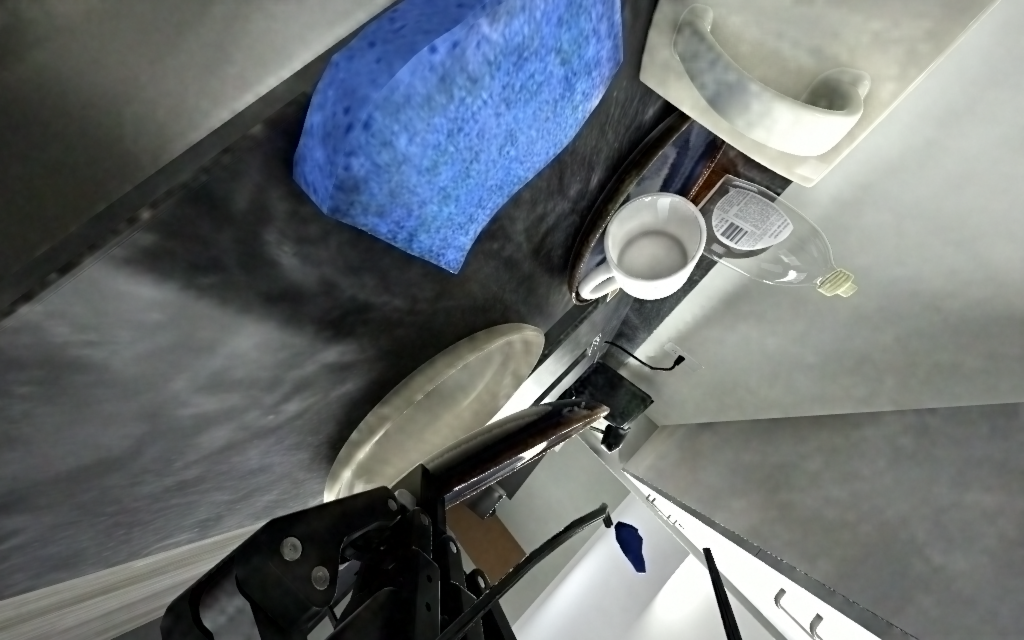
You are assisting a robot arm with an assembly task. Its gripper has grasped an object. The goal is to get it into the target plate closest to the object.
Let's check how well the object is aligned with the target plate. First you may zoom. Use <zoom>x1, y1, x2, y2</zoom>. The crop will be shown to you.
<zoom>230, 250, 620, 640</zoom>
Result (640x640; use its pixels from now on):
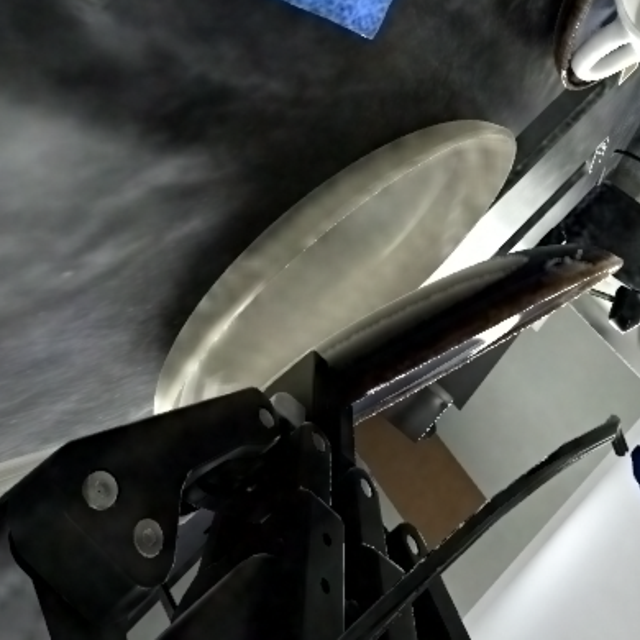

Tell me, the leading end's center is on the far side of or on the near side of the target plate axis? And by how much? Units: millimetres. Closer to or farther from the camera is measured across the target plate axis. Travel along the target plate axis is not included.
Can't tell exactly from this view: probably between 7.0 mm to the near side and 10.0 mm to the far side. A closer look or another angle would help.

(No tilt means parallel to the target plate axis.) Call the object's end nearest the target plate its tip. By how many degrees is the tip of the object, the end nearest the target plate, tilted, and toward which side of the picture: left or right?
16.1° to the right

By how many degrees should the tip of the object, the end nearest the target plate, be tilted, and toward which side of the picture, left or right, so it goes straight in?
16.1° to the left

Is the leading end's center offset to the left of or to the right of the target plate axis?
right

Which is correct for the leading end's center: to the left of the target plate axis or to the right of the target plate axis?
right

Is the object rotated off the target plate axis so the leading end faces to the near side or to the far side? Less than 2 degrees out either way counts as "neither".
neither

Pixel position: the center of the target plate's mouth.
[374, 283]

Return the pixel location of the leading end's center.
[411, 323]

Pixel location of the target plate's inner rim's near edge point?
[329, 229]

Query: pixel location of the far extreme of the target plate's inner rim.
[396, 309]

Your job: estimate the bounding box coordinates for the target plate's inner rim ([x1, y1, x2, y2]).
[170, 136, 513, 442]

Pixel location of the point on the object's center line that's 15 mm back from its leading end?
[422, 351]

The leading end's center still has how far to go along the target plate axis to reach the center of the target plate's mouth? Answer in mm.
30.2 mm

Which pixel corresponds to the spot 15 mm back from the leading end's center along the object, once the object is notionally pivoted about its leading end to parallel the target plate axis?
[429, 346]

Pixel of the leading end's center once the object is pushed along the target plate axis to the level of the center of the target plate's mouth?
[376, 280]
